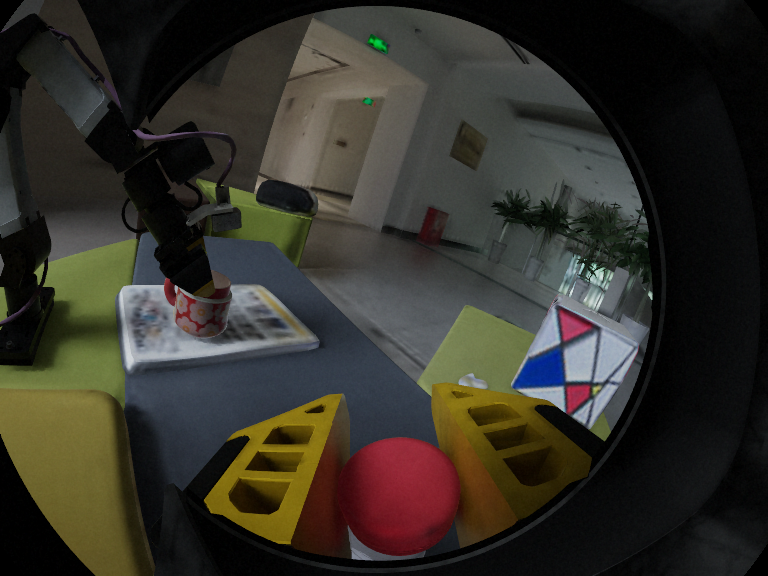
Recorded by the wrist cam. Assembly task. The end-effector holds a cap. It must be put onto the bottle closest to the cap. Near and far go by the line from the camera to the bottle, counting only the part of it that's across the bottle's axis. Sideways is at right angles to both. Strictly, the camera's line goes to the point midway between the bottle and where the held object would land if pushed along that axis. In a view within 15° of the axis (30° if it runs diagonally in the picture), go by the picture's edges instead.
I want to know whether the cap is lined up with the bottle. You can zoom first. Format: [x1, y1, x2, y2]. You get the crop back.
[300, 386, 490, 576]
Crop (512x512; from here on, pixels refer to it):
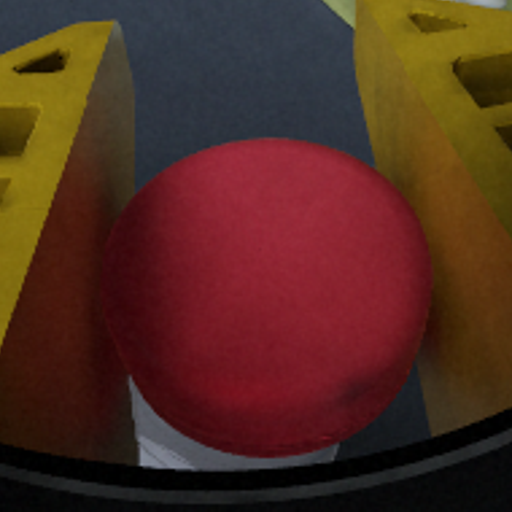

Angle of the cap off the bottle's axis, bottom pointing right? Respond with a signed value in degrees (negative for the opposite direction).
14

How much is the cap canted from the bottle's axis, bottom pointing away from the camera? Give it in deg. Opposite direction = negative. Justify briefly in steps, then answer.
Bottom at (270, 327)
10 mm back along its center line: (267, 288)
If it were straight, that would be at (304, 277)
The difference has a component of 22.7 px closer to the camera
At about 7.51 px/mm, that's 22.7 / 7.51 = 3.0 mm
Its upper end leans asin(3.0 / 10) = 17° that way, so its bottom points farther from the camera
Answer: 17

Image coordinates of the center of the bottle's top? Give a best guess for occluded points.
(250, 356)

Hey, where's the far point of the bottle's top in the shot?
(302, 281)

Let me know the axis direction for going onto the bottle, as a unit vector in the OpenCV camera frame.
[-0.30, 0.90, 0.30]

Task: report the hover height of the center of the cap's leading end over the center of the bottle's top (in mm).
7.1

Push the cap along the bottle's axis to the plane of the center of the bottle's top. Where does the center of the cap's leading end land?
(249, 356)
